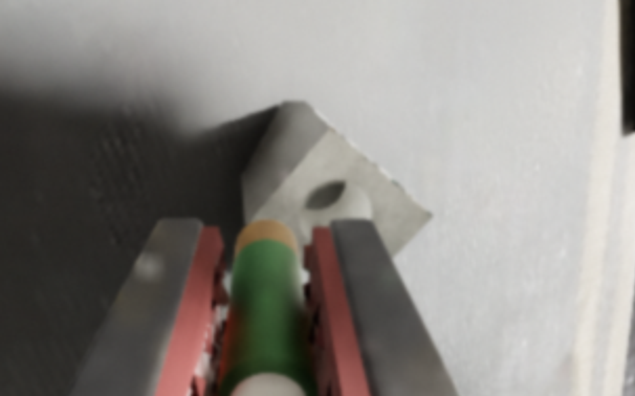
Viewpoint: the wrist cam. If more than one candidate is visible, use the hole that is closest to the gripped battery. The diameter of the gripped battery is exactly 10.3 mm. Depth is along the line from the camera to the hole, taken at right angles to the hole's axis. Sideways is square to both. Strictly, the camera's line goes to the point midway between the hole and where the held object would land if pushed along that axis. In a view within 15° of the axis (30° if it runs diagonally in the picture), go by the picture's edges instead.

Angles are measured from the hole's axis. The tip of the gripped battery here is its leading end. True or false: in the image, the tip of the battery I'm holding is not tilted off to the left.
True

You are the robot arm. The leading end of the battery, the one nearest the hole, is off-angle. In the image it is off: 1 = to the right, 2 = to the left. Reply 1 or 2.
1

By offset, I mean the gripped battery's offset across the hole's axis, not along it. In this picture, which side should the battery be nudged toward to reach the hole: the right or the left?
It should be nudged toward the right.

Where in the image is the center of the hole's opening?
[335, 216]

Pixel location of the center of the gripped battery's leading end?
[266, 244]

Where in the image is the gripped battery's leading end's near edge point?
[256, 218]

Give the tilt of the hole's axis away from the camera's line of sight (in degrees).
21 degrees

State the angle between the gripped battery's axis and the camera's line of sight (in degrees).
21 degrees

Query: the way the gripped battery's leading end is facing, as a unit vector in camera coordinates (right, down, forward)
[0.01, -0.34, 0.94]

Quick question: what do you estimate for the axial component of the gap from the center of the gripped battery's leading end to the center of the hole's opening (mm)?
14.6 mm

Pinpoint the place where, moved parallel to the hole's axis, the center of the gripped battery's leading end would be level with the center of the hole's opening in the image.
[262, 217]
